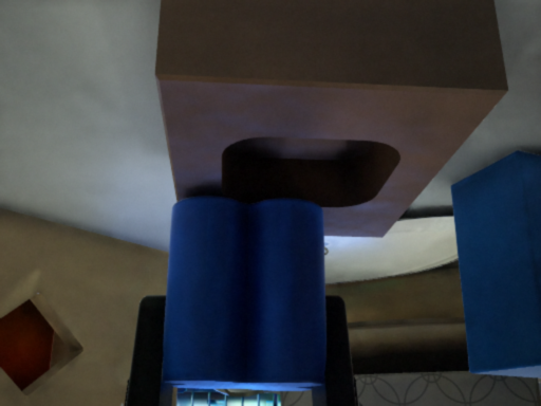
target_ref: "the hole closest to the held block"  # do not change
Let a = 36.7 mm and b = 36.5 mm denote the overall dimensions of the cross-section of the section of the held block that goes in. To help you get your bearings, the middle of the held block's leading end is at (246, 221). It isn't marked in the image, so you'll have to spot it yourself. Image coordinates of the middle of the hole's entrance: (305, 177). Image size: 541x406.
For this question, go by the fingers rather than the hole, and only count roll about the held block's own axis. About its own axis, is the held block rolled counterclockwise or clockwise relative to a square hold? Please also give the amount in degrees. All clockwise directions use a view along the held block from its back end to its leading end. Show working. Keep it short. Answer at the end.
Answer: Across its leading end, its midline runs from (174, 219) to (316, 223)
Square in the fingers, that would run from (174, 220) to (317, 222)
So it's rolled about 1° clockwise
Final answer: clockwise, 1°

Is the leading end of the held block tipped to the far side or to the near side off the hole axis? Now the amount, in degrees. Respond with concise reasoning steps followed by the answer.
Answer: If it were straight, the held block would be seen about 71° from end-on
It's seen about 71° from end-on
Its back end leans 71 - 71 = 0°
Final answer: 0°

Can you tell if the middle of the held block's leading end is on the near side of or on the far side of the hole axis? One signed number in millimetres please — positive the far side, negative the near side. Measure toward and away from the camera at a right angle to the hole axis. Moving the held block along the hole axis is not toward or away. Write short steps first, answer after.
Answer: Leading end at (246, 221), hole at (305, 177)
Gap along the axis ≈ 3.1 mm
Pushed straight in, it lands at (246, 210)
Its miss has a component of 33.1 px to the far side
Scale that way ≈ 1.54 px/mm
Offset = 33.1 / 1.54 = 21.5 mm
Final answer: 21.5

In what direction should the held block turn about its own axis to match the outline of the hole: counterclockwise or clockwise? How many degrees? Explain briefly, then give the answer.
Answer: Across its leading end, its midline runs from (174, 219) to (316, 223)
Matched to the hole, that would run from (174, 220) to (317, 223)
So it's rolled about 0°
Final answer: 0°

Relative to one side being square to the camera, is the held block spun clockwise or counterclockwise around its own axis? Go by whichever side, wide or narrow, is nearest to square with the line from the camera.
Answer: clockwise
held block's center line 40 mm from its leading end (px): (244, 385)
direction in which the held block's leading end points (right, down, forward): [0.00, -0.94, 0.35]
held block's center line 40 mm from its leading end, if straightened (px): (243, 385)
